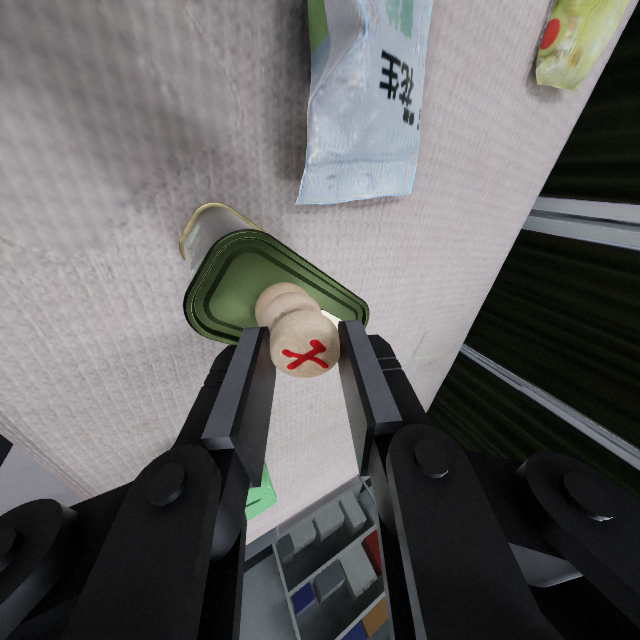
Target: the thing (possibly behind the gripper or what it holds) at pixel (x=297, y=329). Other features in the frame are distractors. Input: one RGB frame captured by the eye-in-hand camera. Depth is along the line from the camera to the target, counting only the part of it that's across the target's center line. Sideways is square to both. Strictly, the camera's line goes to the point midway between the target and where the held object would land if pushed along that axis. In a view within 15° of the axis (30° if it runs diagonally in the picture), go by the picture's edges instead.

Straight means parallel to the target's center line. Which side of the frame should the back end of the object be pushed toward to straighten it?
Right
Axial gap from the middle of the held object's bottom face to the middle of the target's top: 5.6 mm
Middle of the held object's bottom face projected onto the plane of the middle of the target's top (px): (299, 328)

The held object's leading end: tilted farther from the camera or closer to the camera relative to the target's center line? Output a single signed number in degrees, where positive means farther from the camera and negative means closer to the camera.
12.0

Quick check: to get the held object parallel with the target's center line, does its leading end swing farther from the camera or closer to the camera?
Closer
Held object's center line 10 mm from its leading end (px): (305, 355)
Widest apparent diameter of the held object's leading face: 65 px
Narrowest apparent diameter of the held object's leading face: 51 px
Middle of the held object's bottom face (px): (305, 336)
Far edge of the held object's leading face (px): (318, 357)
